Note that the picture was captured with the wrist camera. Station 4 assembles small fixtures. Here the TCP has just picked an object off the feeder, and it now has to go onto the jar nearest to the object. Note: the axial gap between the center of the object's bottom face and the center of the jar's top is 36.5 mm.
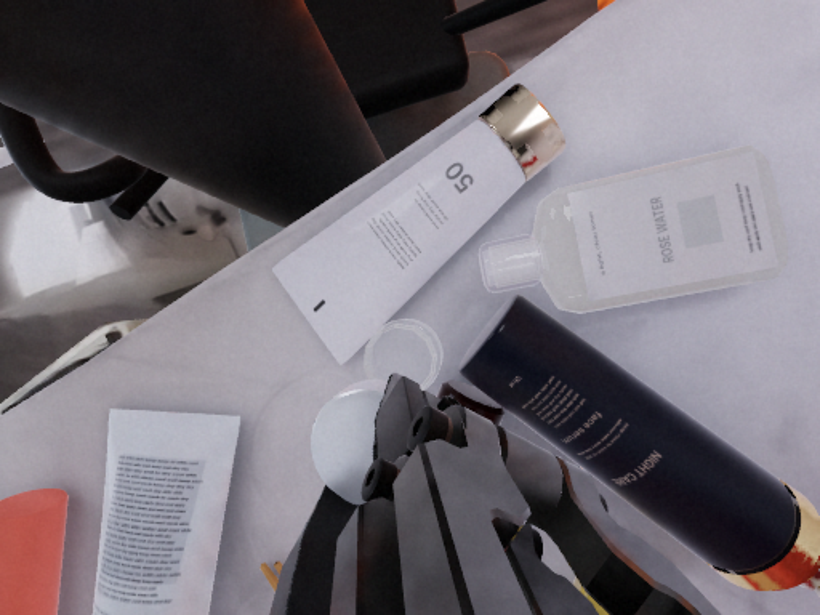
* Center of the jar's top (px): (398, 361)
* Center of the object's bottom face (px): (377, 433)
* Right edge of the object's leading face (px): (432, 437)
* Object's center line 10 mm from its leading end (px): (368, 446)
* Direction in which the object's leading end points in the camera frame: [0.18, -0.04, 0.98]
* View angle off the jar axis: 14°
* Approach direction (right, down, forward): [0.15, 0.00, 0.99]
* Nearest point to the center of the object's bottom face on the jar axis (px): (378, 378)
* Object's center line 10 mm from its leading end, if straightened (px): (369, 445)

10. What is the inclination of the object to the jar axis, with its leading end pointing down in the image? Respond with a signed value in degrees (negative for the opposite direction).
-2

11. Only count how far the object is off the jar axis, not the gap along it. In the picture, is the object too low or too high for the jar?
It's too low in the picture.

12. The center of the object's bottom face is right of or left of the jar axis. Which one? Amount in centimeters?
0.03 cm left
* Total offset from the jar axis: 1.80 cm
